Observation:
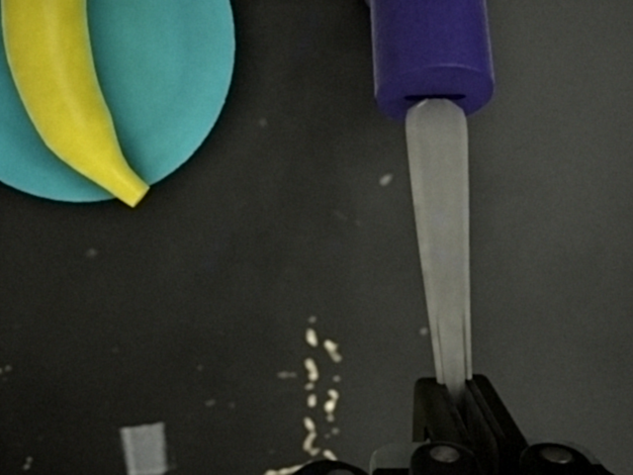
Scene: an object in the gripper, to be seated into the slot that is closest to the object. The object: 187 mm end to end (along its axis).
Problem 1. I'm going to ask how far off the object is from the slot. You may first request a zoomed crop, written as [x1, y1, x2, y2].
[280, 10, 560, 290]
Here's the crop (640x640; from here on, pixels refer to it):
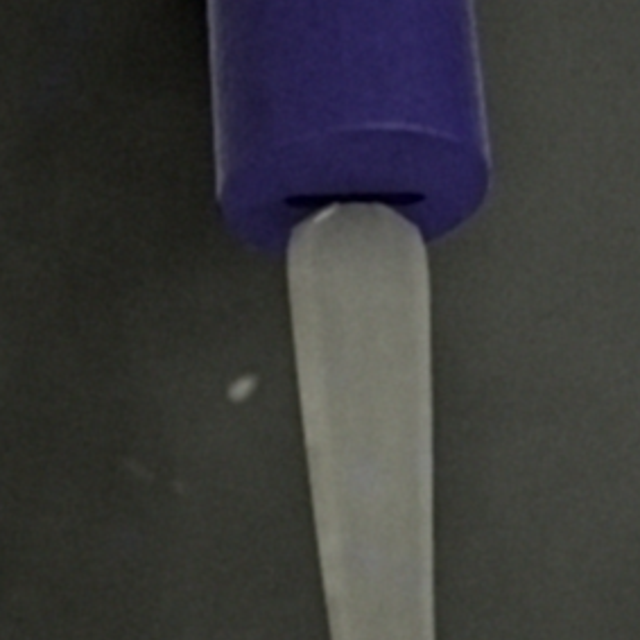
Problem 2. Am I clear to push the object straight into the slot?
No. Shift the object 0.6 mm to the far side. Then slide it straight in.
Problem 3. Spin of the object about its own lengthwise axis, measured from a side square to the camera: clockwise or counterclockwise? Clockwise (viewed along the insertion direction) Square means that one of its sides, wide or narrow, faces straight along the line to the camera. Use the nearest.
Clockwise
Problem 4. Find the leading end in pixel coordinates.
x=353, y=205
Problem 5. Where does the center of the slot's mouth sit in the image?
x=353, y=199
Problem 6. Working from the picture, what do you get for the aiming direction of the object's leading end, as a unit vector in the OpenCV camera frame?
[0.00, -0.95, 0.31]
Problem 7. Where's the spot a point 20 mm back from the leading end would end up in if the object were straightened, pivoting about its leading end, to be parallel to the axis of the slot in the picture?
x=366, y=365
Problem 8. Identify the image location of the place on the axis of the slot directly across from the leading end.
x=354, y=208
